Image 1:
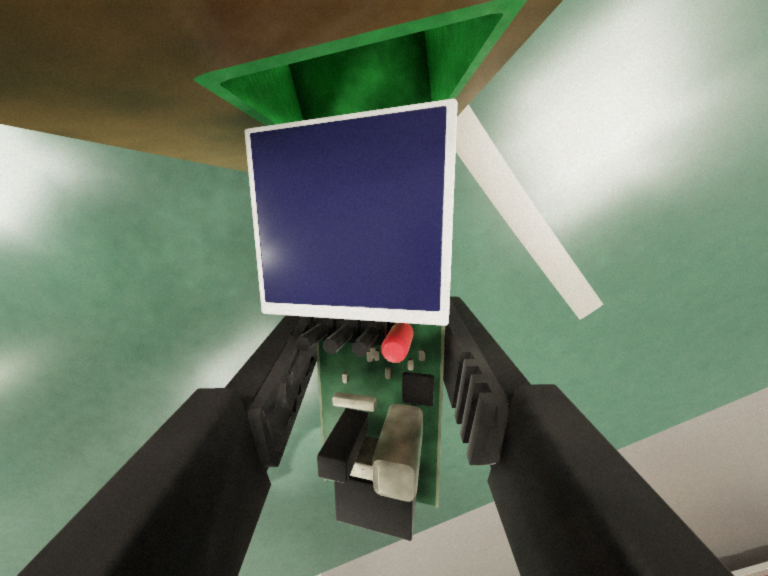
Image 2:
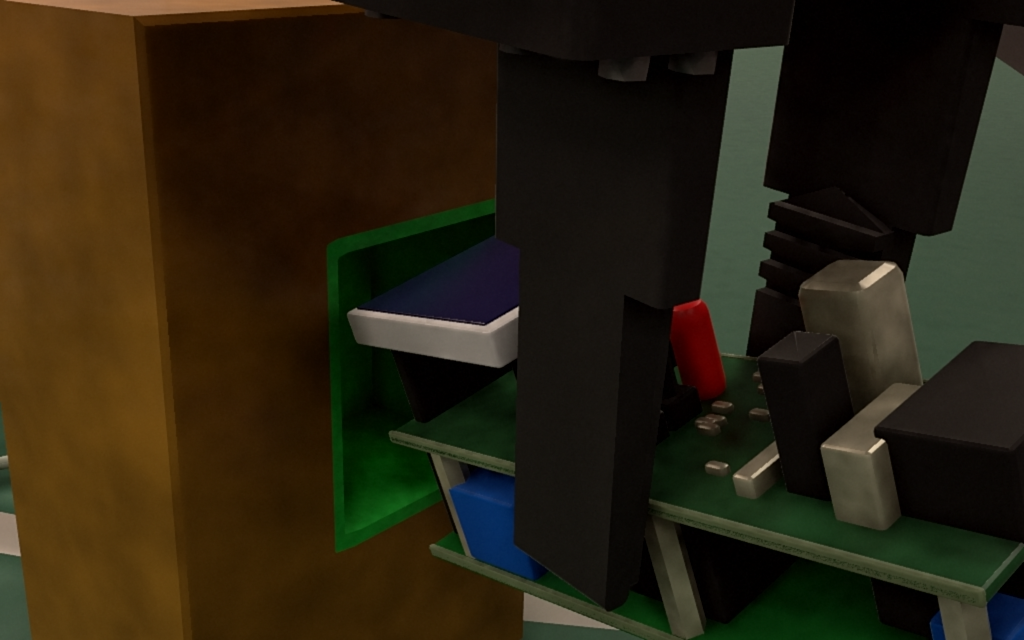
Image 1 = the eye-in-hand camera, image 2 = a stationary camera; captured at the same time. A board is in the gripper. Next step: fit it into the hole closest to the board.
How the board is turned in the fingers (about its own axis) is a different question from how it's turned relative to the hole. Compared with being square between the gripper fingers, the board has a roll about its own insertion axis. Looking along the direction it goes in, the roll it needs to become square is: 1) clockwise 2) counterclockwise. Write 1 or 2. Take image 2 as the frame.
1
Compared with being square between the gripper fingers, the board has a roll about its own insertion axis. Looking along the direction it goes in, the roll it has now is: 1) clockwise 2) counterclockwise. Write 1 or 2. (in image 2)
2
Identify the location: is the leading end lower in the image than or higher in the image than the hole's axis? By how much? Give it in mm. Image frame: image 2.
0 mm
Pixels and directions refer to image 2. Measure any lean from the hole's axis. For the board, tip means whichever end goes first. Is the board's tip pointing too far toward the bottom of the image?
Yes
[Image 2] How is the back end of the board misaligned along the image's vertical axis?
Tilted up
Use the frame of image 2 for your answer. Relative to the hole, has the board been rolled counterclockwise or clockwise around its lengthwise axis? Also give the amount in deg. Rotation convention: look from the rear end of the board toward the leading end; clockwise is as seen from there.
Counterclockwise, 13°
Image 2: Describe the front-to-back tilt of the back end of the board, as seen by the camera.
Leaning toward the camera
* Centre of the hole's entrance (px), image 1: (366, 109)
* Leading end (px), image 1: (374, 160)
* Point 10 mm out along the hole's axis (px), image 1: (376, 160)
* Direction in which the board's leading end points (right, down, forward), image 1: [-0.01, -0.99, -0.16]
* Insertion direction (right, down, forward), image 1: [-0.19, -0.92, -0.35]
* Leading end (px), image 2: (476, 384)
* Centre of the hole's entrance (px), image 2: (430, 367)
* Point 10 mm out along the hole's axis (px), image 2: (478, 383)
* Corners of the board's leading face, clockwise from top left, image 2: (343, 311), (519, 218), (587, 446), (431, 556)
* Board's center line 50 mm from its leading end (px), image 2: (734, 435)
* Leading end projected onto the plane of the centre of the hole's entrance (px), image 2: (428, 368)
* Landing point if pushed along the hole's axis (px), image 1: (365, 110)
